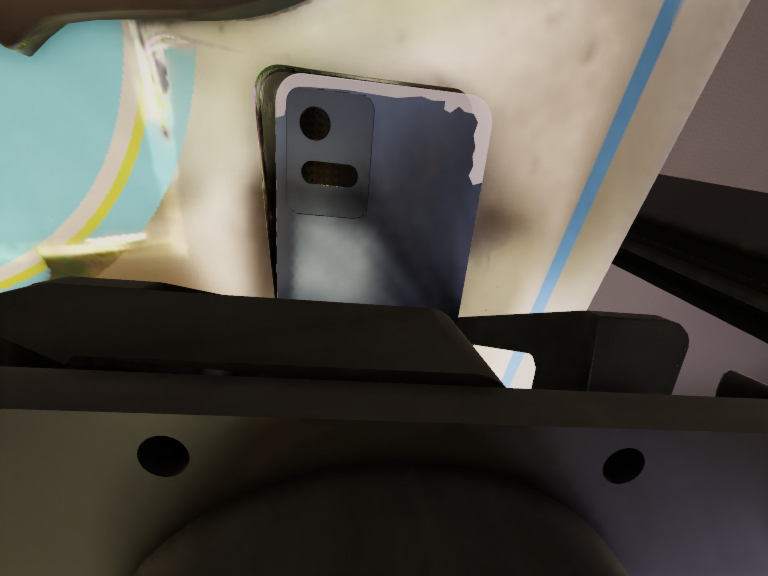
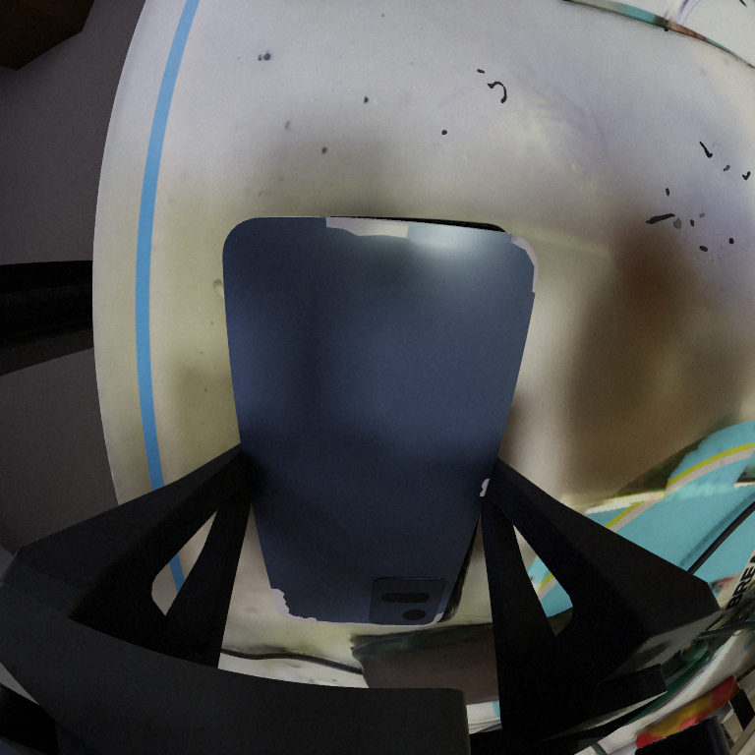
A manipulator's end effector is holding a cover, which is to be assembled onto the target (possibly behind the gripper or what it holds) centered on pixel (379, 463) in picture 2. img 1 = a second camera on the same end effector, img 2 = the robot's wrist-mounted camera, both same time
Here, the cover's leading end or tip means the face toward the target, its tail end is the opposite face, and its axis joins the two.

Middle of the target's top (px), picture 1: x=360, y=289
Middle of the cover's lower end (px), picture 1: x=369, y=317
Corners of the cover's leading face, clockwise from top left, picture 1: x=276, y=82, x=494, y=109, x=430, y=471, x=279, y=467
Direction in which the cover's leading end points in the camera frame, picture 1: [-0.05, -0.30, 0.95]
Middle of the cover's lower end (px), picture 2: x=366, y=499
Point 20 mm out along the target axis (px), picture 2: x=370, y=492
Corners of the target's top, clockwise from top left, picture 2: x=271, y=216, x=517, y=225, x=455, y=623, x=289, y=602
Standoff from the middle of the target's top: 2.36 cm
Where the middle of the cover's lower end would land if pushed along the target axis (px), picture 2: x=376, y=464
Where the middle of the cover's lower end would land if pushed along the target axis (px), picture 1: x=362, y=288
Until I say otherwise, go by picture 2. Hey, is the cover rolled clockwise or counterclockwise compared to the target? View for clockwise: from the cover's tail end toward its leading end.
Clockwise
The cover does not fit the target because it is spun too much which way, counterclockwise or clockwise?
clockwise
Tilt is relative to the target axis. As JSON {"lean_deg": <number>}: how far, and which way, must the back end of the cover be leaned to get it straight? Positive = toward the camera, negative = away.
{"lean_deg": 10}
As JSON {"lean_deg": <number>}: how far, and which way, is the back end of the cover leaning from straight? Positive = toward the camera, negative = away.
{"lean_deg": -10}
